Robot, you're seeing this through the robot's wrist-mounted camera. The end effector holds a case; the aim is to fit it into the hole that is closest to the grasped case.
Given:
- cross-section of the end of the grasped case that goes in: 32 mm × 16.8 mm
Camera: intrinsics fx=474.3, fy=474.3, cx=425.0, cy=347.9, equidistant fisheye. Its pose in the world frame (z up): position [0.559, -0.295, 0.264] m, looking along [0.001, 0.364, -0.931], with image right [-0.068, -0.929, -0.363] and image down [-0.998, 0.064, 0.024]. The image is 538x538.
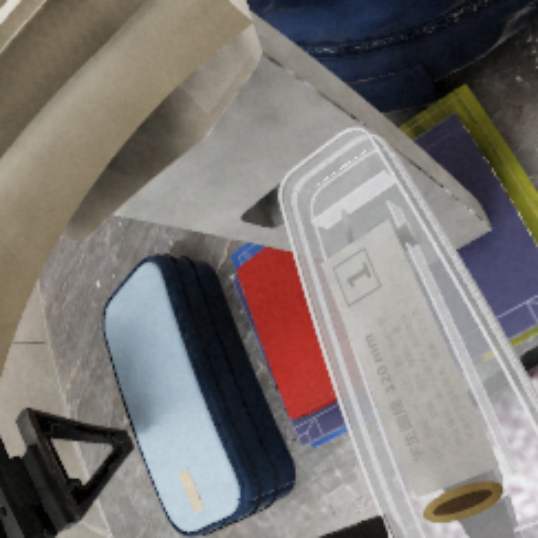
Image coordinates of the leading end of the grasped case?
(329, 157)
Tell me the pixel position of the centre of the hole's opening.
(295, 193)
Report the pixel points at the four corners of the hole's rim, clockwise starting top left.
(236, 219), (321, 150), (356, 170), (275, 230)
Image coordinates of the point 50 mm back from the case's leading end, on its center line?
(400, 323)
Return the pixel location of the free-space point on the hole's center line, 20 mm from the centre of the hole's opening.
(319, 250)
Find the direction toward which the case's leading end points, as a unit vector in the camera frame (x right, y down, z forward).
[-0.40, -0.90, 0.18]
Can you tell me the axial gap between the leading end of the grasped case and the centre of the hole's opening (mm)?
1.3 mm
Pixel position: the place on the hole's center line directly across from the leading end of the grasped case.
(297, 197)
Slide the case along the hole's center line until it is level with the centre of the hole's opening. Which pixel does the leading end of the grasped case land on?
(328, 154)
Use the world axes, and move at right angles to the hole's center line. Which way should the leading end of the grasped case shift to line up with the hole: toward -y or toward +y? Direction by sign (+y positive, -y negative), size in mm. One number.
15.3
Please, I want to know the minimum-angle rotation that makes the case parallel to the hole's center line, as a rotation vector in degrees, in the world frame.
[1, -3, 0]
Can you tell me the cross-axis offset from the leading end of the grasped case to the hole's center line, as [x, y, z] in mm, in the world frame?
[-6.3, 15.3, -6.3]
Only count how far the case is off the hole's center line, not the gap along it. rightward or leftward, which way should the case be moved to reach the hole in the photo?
leftward
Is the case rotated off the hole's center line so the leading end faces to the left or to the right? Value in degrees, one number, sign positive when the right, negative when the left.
1
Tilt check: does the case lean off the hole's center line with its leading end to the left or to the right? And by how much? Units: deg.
right, 1°
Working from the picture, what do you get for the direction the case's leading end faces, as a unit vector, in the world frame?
[0.92, 0.38, -0.05]
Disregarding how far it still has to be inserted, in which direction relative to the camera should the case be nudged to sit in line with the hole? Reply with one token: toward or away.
away
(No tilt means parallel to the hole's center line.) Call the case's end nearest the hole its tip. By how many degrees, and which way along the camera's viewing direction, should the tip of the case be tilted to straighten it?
3° toward the camera
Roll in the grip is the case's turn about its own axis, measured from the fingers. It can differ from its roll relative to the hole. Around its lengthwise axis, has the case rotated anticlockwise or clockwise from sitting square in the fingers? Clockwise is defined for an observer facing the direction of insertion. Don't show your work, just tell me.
anticlockwise
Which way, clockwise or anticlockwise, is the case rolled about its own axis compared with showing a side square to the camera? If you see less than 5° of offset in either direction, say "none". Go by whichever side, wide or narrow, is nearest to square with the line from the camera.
anticlockwise
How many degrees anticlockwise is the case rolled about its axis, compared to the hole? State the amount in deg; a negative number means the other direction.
0
